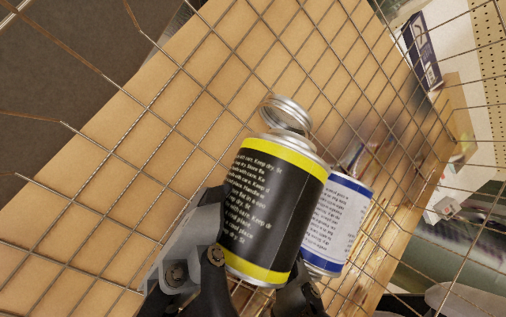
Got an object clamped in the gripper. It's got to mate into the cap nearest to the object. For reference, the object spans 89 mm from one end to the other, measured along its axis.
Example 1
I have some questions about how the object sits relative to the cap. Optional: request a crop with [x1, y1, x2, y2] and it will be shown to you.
[110, 50, 360, 300]
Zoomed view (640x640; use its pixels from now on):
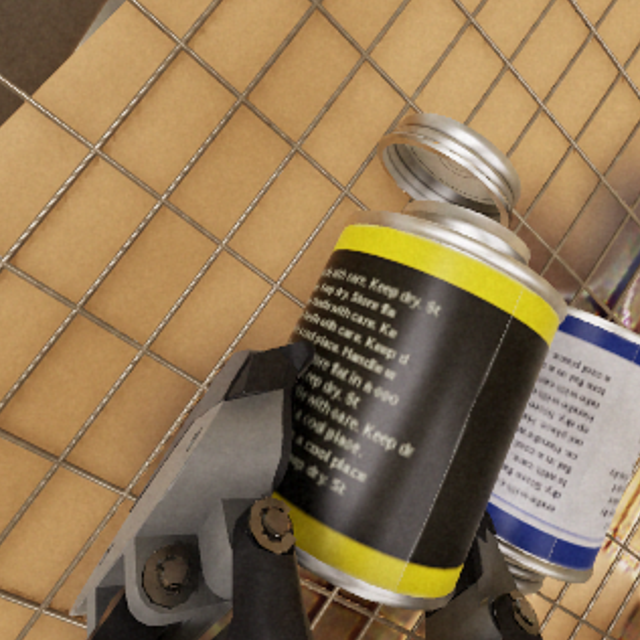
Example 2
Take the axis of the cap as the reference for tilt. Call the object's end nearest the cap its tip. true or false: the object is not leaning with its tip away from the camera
false
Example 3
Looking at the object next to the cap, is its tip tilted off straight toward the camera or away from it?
Its tip is tilted off away from the camera.
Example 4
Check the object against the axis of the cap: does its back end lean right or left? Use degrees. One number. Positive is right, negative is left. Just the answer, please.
+9
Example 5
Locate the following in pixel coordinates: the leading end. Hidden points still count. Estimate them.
(464, 235)
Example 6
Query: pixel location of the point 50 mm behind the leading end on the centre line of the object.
(395, 389)
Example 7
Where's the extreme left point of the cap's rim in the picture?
(382, 153)
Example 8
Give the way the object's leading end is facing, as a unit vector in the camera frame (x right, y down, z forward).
[0.43, -0.89, 0.16]
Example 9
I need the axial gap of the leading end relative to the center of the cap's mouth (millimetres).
10 mm
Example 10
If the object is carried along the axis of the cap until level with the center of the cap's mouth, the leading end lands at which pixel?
(481, 209)
